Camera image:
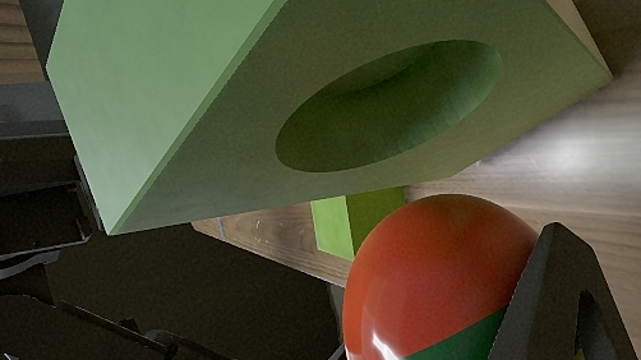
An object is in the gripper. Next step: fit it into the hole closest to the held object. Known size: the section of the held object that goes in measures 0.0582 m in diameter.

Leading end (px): (408, 204)
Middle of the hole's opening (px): (397, 119)
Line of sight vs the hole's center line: 69°
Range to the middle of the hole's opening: 10.2 cm
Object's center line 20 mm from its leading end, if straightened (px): (439, 273)
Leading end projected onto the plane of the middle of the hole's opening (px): (374, 132)
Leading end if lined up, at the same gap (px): (431, 192)

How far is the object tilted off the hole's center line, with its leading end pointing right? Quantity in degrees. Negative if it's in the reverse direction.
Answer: -1

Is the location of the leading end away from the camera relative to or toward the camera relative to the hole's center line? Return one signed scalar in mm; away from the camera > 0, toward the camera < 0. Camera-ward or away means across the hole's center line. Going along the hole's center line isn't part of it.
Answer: 2.2

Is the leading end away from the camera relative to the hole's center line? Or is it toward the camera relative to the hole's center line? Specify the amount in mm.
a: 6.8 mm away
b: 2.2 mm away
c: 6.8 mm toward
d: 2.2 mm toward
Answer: b
